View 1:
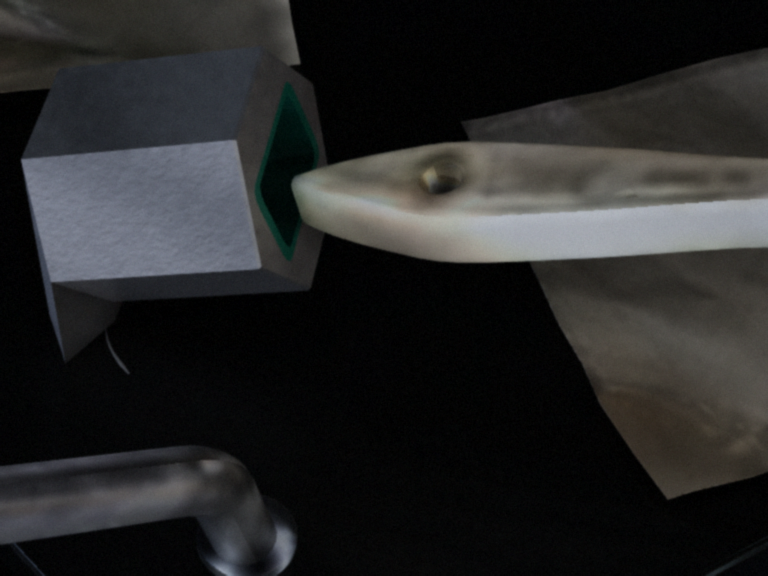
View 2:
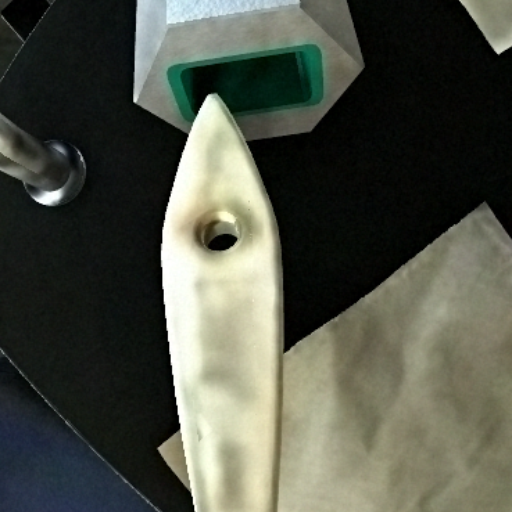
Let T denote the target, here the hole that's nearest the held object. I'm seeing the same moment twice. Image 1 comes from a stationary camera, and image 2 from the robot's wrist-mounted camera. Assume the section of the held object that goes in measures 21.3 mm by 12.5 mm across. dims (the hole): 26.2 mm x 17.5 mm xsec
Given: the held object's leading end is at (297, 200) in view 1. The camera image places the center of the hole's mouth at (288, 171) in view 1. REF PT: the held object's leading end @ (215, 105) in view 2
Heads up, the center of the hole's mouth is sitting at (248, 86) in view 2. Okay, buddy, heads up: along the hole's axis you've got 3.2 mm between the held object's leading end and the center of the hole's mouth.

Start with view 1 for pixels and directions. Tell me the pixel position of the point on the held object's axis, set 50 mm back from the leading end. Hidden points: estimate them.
(558, 200)
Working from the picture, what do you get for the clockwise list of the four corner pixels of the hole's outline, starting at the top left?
(287, 90), (316, 153), (289, 252), (258, 190)
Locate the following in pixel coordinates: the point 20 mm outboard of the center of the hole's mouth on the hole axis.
(386, 162)
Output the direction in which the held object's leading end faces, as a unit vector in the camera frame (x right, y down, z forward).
[-0.96, -0.02, 0.28]
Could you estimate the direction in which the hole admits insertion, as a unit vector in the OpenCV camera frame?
[-0.94, 0.05, 0.33]
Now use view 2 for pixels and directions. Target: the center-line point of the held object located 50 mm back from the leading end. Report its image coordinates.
(230, 352)
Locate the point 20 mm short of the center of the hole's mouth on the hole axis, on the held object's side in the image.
(257, 169)
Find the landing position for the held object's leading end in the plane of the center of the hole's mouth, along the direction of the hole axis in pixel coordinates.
(214, 93)
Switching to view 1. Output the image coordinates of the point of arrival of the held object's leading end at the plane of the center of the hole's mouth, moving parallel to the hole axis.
(282, 201)
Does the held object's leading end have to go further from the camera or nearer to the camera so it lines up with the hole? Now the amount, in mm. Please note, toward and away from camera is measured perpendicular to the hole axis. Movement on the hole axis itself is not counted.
further, 4.5 mm
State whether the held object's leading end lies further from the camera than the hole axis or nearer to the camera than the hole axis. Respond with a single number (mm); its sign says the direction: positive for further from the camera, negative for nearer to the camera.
-4.5
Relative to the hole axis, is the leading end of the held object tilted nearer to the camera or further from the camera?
nearer
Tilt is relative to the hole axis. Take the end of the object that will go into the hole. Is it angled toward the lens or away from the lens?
Toward the lens
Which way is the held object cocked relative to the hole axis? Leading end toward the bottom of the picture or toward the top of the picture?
up
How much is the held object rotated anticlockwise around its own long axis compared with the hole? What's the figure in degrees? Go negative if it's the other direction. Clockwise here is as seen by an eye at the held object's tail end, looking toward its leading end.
-3
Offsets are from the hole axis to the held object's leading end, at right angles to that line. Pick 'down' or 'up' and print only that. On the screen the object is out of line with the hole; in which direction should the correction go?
up
